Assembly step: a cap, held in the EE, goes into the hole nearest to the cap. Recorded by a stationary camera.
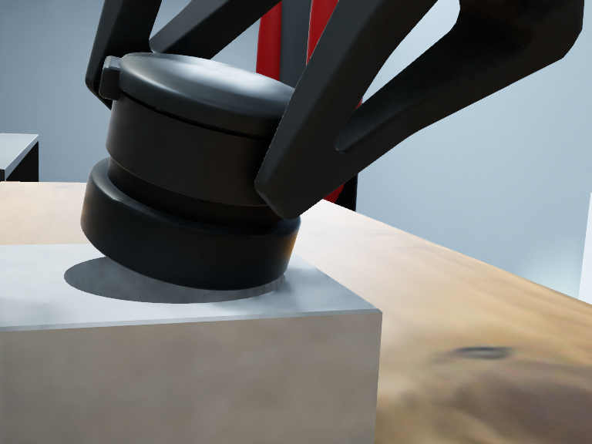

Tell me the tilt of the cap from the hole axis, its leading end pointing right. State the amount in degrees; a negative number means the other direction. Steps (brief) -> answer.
Leading end at x=186, y=241
30 mm back along its center line: x=217, y=105
If it were straight, that would be at x=189, y=97
The difference has a component of 27.5 px right
At about 5.0 px/mm, that's 27.5 / 5.0 = 5.5 mm
Its rear end leans asin(5.5 / 30) = 11° that way, so its leading end points left
=> -11

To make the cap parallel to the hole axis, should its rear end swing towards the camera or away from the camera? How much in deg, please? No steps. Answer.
13 degrees away

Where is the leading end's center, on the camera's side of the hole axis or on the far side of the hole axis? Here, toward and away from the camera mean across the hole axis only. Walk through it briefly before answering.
Leading end at x=186, y=241, hole at x=177, y=273
Gap along the axis ≈ 6.4 mm
Pushed straight in, it lands at x=185, y=270
Its miss has a component of 3.3 px away from the camera
Scale that way ≈ 1.09 px/mm
Offset = 3.3 / 1.09 = 3.0 mm
=> Far side
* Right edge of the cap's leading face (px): x=287, y=259
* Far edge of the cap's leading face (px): x=190, y=204
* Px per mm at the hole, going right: 4.8
